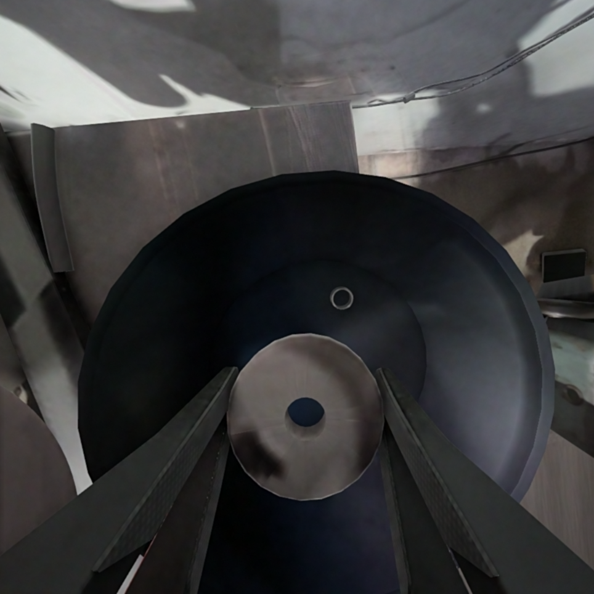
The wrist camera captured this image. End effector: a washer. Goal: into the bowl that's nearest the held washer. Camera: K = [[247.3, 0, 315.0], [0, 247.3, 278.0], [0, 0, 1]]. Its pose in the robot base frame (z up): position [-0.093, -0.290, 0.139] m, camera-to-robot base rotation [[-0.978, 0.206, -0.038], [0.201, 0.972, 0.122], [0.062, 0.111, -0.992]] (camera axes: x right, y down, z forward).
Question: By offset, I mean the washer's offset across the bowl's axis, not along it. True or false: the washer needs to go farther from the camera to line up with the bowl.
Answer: True

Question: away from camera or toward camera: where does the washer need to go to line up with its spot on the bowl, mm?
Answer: away from camera, 10.7 mm

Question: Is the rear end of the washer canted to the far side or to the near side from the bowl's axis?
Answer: Near side

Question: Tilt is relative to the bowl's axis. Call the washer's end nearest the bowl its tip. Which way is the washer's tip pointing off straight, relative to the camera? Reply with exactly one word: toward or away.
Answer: away

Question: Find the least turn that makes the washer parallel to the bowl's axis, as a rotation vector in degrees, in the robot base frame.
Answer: [-12, -1, 0]

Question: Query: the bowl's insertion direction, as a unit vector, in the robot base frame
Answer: [0.00, 0.00, -1.00]

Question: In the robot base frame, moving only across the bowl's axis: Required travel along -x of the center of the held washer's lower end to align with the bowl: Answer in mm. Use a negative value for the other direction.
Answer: 8.2

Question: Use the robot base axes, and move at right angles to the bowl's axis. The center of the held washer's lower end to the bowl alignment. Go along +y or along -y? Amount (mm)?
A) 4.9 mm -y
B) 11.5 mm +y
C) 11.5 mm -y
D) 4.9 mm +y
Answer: B
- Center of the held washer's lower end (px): (306, 407)
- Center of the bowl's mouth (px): (331, 418)
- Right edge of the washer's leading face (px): (378, 397)
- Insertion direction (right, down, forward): [-0.06, -0.11, 0.99]
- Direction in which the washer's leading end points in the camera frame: [0.00, 0.09, 1.00]
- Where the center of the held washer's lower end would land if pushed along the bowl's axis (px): (305, 396)
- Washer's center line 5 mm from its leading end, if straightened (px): (306, 416)
